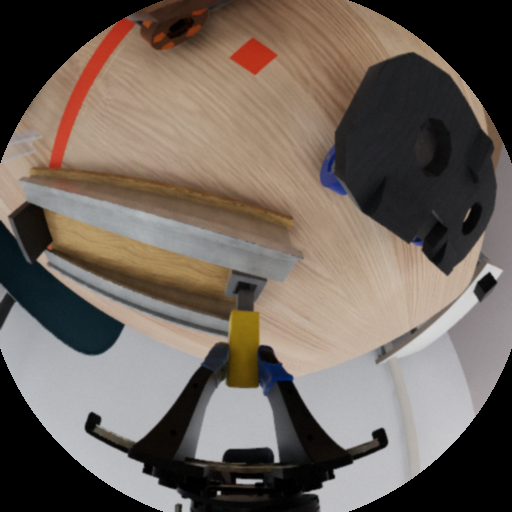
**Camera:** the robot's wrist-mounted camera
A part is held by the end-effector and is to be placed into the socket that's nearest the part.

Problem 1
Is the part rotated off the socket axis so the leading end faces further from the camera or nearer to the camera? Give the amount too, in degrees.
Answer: nearer, 12°
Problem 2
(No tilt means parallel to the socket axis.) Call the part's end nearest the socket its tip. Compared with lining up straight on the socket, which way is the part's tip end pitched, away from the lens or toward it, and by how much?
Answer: Toward the lens, 12°
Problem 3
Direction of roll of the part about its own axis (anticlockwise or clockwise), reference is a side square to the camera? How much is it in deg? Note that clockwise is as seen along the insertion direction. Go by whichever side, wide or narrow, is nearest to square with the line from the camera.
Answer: clockwise, 8°
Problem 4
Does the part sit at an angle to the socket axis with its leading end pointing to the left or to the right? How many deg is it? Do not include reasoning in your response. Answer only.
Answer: right, 1°
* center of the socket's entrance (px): (244, 289)
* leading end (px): (245, 292)
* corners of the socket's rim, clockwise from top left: (238, 281), (256, 285), (250, 296), (233, 292)
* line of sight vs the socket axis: 51°
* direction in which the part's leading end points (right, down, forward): [0.02, -0.79, 0.61]
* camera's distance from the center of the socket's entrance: 15.0 cm
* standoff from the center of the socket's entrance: 3 mm
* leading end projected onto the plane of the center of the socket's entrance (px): (245, 289)
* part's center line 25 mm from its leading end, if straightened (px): (244, 320)
